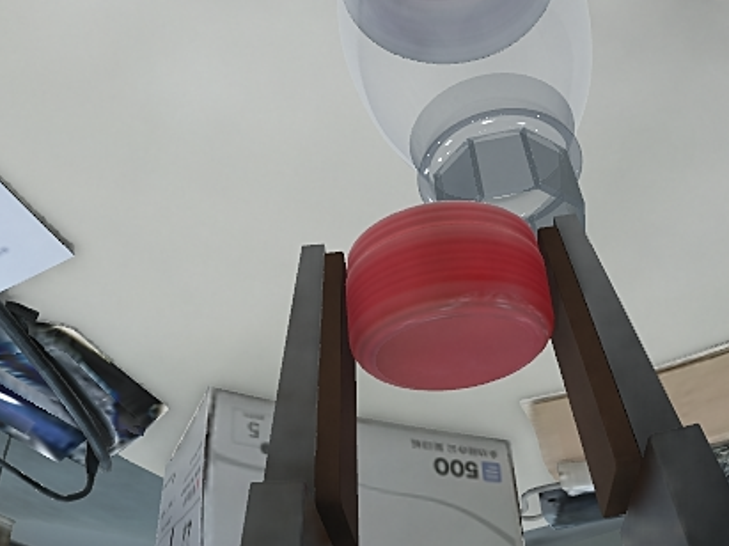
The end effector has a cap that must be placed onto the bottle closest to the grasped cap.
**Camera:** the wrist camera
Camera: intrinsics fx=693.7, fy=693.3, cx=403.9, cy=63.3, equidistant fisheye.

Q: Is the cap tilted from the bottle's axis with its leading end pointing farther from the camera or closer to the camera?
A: closer
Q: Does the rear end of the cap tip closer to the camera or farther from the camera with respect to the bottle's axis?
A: farther
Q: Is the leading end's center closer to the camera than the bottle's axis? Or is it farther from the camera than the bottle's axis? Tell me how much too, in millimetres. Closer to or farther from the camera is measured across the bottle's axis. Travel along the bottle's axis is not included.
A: 4 mm closer
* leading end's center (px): [442, 259]
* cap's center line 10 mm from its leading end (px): [449, 310]
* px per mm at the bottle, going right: 5.7
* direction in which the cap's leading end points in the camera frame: [-0.07, -0.62, 0.78]
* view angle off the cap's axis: 55.3°
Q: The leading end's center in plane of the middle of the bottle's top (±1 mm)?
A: no
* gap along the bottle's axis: 5 mm
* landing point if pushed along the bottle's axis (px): [439, 237]
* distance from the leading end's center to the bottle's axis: 13 mm
